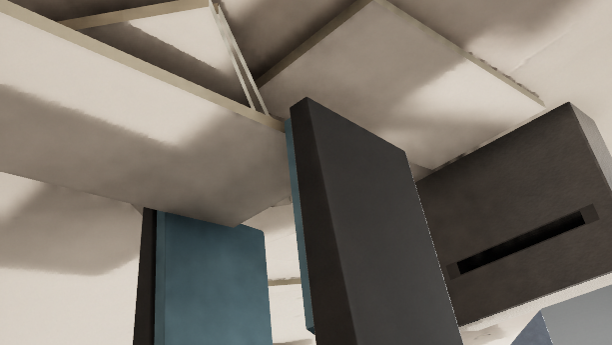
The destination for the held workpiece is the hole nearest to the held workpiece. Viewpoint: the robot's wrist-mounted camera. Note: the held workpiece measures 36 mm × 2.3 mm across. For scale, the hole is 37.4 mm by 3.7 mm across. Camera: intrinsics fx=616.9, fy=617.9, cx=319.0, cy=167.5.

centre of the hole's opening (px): (516, 244)
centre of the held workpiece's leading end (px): (286, 192)
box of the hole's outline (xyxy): [456, 210, 585, 274]
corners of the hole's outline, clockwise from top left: (456, 262), (579, 210), (585, 223), (460, 274)
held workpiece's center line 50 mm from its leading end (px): (70, 121)
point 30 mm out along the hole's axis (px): (463, 233)
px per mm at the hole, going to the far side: 3.6
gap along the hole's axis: 66.6 mm
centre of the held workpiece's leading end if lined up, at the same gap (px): (372, 214)
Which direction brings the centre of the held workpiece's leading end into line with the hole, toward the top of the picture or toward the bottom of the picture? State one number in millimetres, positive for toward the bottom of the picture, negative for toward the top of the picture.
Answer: 0.8
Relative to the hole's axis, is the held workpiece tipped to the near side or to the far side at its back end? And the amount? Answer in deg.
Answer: far side, 1°
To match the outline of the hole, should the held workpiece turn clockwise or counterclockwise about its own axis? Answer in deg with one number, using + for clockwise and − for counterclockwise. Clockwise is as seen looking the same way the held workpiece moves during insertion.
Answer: -1
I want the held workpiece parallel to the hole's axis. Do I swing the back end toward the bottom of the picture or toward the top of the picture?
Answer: down
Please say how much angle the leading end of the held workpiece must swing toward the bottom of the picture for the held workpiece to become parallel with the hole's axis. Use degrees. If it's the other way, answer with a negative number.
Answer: -4
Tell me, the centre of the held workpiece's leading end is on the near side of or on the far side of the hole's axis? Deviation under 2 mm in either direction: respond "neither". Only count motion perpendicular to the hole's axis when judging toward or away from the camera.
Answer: far side
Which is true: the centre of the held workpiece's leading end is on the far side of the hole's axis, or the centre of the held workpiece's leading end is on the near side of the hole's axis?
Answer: far side
